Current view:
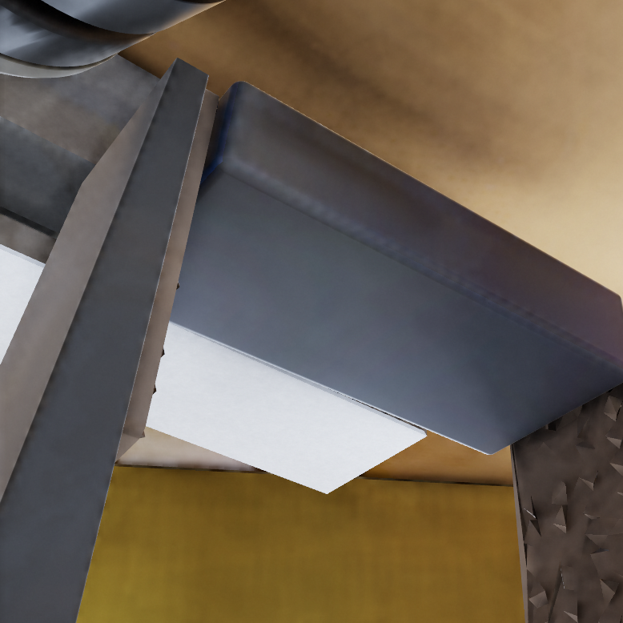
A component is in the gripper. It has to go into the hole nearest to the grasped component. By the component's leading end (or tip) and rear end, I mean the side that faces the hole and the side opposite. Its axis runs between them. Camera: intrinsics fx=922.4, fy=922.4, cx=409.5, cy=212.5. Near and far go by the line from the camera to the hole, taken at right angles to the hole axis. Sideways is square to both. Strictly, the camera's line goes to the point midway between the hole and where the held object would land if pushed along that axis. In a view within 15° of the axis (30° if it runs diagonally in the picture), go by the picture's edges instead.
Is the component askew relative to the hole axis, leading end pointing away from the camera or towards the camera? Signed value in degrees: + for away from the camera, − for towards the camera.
1
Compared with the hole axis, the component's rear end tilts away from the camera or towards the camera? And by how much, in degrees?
Towards, 1°
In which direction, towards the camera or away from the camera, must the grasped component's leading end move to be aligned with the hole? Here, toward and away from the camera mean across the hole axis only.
Towards
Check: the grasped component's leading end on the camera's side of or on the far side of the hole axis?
Far side
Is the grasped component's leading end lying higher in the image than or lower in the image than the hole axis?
Lower
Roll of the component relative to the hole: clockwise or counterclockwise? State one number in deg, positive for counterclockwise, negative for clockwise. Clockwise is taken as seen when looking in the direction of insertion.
0
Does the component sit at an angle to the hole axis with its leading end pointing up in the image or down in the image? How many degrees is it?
Down, 1°
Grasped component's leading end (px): (319, 344)
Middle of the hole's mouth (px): (109, 215)
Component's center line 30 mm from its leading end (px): (453, 240)
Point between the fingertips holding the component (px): (386, 265)
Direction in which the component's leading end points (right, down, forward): [-0.62, 0.52, 0.58]
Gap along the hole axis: 10.4 mm
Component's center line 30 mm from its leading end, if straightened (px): (457, 242)
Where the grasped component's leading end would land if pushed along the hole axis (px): (279, 374)
